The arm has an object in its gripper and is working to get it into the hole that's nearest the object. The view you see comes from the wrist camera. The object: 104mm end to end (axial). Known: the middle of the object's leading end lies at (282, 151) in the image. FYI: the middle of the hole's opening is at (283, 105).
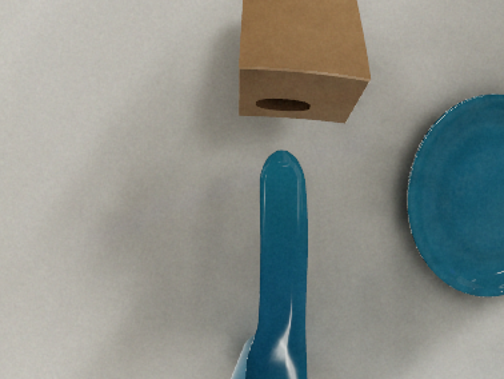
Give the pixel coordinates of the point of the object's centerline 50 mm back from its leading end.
(282, 345)

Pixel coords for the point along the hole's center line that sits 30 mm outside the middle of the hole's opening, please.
(283, 210)

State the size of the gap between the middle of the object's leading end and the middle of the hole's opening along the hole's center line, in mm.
12.6 mm

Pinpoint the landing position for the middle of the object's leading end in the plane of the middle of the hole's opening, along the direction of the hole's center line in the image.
(281, 111)

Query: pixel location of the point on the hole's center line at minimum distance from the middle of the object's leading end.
(283, 145)

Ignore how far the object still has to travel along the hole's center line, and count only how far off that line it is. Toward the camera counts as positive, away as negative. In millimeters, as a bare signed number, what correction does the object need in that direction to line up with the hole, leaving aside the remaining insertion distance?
3.3

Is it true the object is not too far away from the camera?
No

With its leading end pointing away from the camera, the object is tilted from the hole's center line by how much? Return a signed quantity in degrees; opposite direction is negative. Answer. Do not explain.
-5
